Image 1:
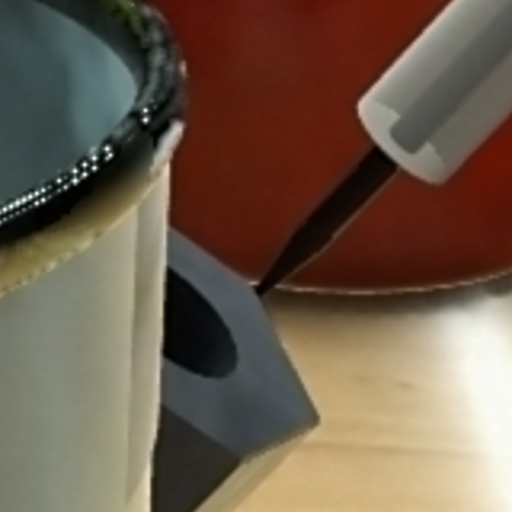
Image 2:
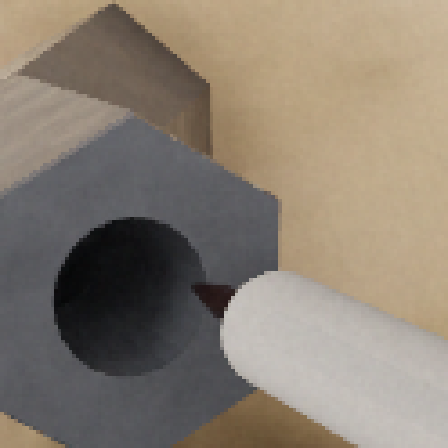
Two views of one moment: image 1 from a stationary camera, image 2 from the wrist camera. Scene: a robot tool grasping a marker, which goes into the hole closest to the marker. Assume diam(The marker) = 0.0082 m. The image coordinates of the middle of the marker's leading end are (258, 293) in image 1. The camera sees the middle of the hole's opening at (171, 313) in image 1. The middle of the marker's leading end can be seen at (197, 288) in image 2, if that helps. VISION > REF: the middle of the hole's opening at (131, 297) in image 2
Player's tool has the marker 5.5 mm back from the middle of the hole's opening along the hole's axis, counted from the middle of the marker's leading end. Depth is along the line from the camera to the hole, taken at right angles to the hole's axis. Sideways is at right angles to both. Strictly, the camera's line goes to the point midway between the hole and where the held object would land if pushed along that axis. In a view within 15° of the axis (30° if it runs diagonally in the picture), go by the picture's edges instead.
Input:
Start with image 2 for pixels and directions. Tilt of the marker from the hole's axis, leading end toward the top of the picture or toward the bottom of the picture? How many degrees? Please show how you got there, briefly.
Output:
Leading end at (197, 288)
30 mm back along its center line: (361, 372)
If it were straight, that would be at (360, 373)
The difference has a component of 1.1 px toward the top of the picture
At about 15.99 px/mm, that's 1.1 / 15.99 = 0.1 mm
Its tail end leans asin(0.1 / 30) = 0° that way
So: 0°
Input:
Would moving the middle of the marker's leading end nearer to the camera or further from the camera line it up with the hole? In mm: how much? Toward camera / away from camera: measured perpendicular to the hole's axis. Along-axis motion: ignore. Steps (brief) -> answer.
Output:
Image 2: leading end at (197, 288), hole at (131, 297)
Image 1: leading end at (258, 293), hole at (171, 313)
Let g be the gap along the axis, d the offset away from image 2's camera, and s the offset downward in image 2
s ≈ -3.0 mm
In image 2 it looks 3.9 mm out along the axis: 0.36 g + 0.93 d + 0.02 s = 3.9
In image 1 it looks 5.3 mm out along the axis: 0.9 g - 0.28 d - 0.32 s = 5.3
Solving: g = 5.5 mm, d = 2.1 mm
So: nearer, 2.1 mm
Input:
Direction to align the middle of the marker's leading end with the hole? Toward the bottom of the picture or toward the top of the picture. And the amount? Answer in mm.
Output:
down, 3.0 mm
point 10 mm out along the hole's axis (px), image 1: (257, 220)
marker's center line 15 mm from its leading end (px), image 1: (393, 151)
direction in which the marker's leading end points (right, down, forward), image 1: [-0.64, 0.66, 0.39]
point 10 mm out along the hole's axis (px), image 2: (174, 322)
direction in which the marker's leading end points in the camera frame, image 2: [-0.37, -0.12, 0.92]
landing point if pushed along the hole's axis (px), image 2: (173, 275)
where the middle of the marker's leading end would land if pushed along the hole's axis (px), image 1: (210, 343)
